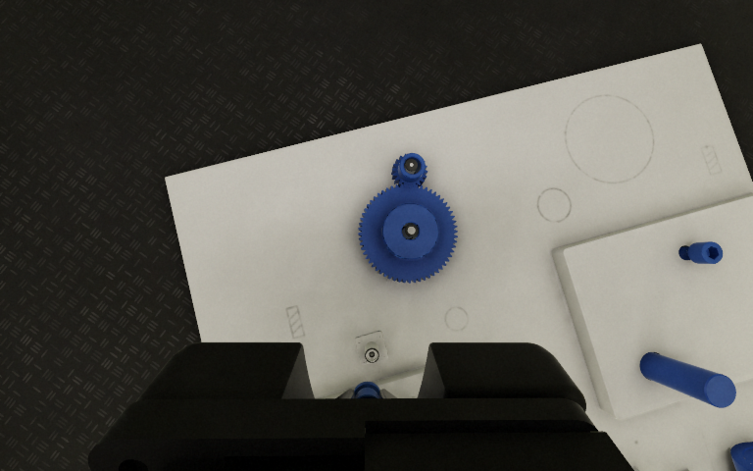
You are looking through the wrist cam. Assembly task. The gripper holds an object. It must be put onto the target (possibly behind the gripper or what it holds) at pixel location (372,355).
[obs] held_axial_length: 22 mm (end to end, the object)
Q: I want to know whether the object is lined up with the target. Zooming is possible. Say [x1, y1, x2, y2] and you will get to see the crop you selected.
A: [320, 320, 420, 420]
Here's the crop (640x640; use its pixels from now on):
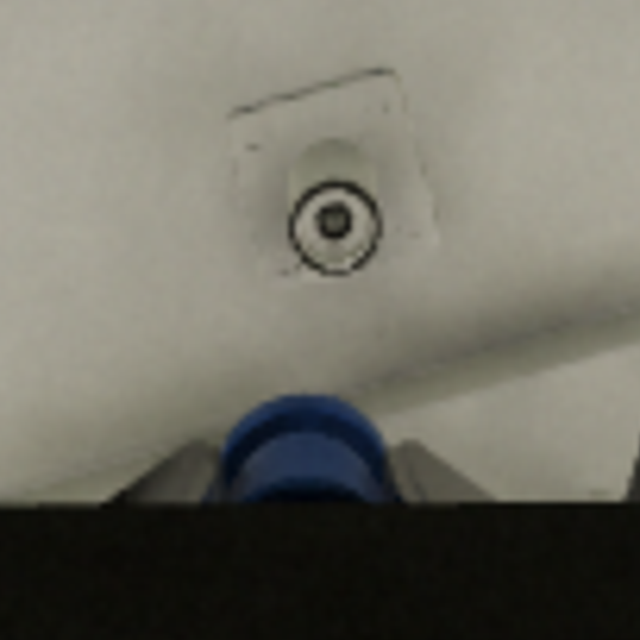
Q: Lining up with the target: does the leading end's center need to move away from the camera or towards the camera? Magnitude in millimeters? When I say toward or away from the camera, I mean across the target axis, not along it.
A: Towards, 13.1 mm
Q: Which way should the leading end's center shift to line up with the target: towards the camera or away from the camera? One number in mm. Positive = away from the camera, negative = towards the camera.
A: -13.1
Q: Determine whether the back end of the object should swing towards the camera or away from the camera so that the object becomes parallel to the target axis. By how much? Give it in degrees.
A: Unclear from this view: somewhere between 11 deg towards and 19 deg away. I'd look again from closer, or from another side.
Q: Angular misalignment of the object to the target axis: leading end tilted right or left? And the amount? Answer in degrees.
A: Hard to tell from this view: probably between 24 deg left and 5 deg right. I'd look again from closer, or from another side.
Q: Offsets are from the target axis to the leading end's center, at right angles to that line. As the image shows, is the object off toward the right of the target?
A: No
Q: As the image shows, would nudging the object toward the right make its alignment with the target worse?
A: No
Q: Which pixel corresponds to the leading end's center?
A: (304, 486)
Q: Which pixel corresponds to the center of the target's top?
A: (335, 228)
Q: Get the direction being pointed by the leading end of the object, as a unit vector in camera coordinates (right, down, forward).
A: [-0.03, 0.10, 0.99]
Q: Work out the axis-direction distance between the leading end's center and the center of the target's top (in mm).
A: 21.9 mm
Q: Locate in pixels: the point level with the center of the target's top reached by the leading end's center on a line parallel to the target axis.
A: (303, 380)
